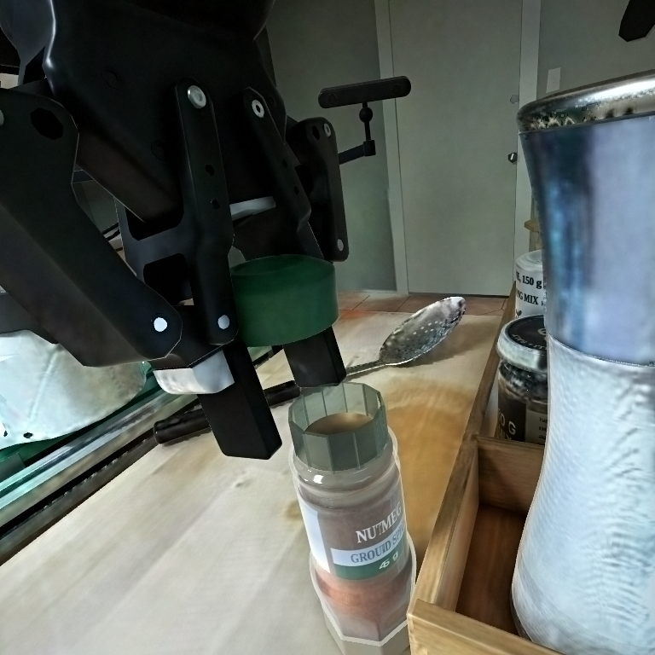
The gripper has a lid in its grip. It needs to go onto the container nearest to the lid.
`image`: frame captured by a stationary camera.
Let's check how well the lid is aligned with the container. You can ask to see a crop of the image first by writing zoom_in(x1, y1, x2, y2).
zoom_in(130, 220, 430, 520)
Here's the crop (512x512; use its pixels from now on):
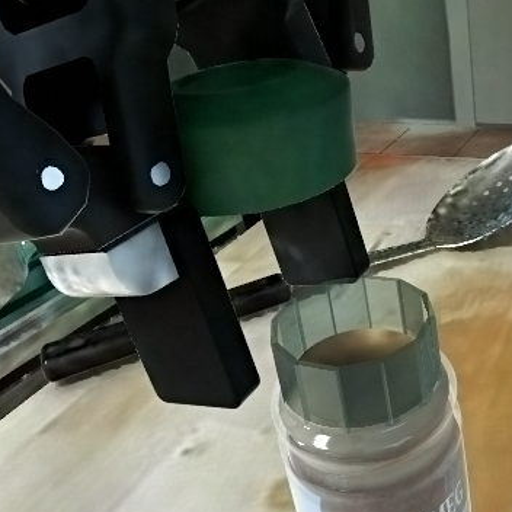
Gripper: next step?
Shift the lid 13 mm right and 5 mm towards the camera. Then push it straight on.
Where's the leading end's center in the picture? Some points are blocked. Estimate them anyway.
(256, 173)
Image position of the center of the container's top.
(351, 317)
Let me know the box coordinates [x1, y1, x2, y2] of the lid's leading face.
[153, 138, 357, 217]
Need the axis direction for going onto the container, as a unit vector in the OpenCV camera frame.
[0.15, 0.92, 0.37]
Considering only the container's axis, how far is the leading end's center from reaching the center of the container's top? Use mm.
33 mm
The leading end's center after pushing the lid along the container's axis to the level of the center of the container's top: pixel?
(287, 318)
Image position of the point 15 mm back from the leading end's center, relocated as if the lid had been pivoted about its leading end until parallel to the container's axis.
(240, 99)
